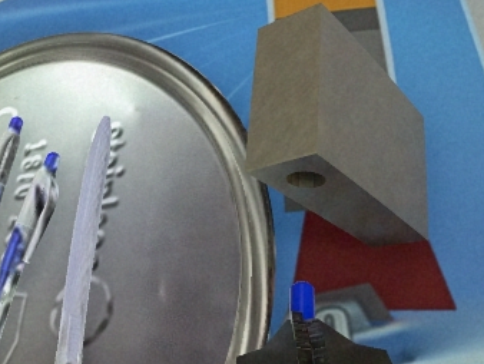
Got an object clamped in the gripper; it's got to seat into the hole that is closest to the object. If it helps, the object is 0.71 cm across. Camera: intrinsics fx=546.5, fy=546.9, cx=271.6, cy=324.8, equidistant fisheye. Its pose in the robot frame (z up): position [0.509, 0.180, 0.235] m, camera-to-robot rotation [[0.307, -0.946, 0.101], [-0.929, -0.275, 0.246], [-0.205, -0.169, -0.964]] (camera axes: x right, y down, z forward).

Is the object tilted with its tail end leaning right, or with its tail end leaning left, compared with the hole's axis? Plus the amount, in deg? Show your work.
Leading end at [301, 284]
10 mm back along its center line: [302, 321]
If it were straight, that would be at [299, 323]
The difference has a component of 2.5 px right
At about 4.05 px/mm, that's 2.5 / 4.05 = 0.6 mm
Its tail end leans asin(0.6 / 10) = 3° that way, so its leading end points left
=> right, 3°
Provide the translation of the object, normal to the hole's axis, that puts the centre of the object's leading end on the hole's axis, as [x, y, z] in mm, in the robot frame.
[0.1, -0.2, 2.2]
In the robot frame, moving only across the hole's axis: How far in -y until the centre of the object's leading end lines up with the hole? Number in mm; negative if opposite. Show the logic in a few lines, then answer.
Move right ≈ -0.2 mm, along [0.25, -0.95, -0.17]
Move away from the camera ≈ -2.2 mm, along [-0.04, 0.16, -0.99]
y: -0.2 × -0.95 + -2.2 × 0.16 = -0.2 mm
=> 0.2
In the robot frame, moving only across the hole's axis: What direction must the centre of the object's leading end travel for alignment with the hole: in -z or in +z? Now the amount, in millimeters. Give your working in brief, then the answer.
Move right ≈ -0.2 mm, along [0.25, -0.95, -0.17]
Move away from the camera ≈ -2.2 mm, along [-0.04, 0.16, -0.99]
z: -0.2 × -0.17 + -2.2 × -0.99 = 2.2 mm
=> +z, 2.2 mm
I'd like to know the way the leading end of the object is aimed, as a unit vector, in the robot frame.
[0.93, 0.34, -0.16]
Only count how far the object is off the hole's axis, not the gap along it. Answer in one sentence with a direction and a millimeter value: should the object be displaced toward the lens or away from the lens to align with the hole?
It should be displaced 2.2 mm toward the lens.
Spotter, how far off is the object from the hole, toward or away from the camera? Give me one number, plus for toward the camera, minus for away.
-2.2 mm
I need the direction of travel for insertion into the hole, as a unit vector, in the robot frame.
[0.97, 0.25, 0.00]
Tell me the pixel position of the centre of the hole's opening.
[306, 179]
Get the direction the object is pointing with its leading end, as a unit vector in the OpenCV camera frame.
[0.01, -0.94, 0.33]
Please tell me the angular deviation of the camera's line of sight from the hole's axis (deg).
65°
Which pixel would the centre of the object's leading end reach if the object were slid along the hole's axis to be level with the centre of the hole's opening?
[306, 183]
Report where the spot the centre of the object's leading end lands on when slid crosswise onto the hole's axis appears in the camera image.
[301, 282]
